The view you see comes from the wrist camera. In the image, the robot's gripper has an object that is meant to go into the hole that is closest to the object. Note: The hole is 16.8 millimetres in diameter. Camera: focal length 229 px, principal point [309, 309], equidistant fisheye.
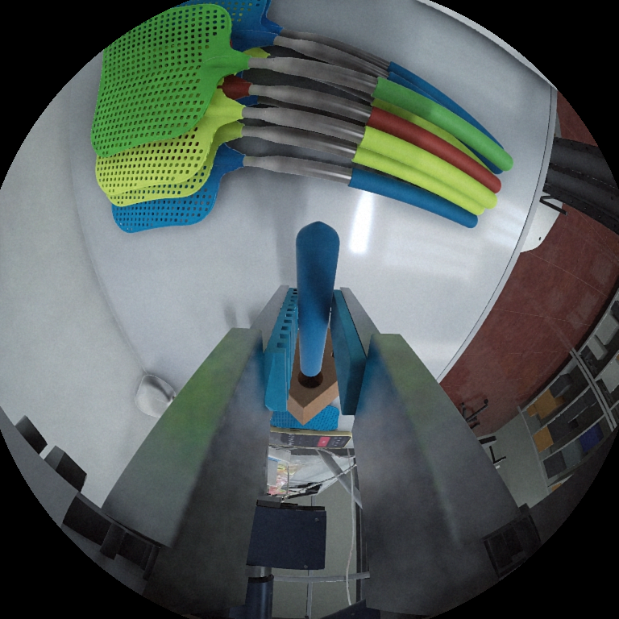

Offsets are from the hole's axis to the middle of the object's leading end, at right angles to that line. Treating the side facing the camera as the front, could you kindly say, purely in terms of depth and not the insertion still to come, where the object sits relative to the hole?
In front of it
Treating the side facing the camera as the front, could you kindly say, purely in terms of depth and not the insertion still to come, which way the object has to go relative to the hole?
Toward the back
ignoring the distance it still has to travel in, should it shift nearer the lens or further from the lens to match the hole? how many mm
further from the lens, 4.1 mm
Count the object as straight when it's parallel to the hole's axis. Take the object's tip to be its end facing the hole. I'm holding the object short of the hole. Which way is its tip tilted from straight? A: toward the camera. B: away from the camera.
B
